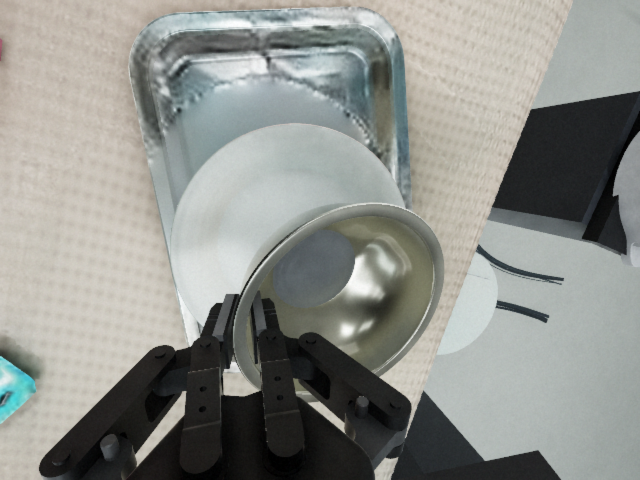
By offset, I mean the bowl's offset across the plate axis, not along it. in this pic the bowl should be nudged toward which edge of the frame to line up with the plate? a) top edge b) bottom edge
a
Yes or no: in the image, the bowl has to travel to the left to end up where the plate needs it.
Yes
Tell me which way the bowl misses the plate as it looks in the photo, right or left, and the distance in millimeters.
Right, 5 millimeters
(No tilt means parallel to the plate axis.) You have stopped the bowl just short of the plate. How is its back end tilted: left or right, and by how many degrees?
Right, 9.2°
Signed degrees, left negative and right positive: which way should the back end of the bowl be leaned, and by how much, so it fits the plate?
-9.2°
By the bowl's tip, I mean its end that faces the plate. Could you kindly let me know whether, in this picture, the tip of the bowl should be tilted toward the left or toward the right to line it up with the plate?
The tip should be tilted toward the right.
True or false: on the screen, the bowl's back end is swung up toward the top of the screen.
False
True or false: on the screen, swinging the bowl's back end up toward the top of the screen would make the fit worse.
False
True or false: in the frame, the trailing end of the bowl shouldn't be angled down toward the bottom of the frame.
True
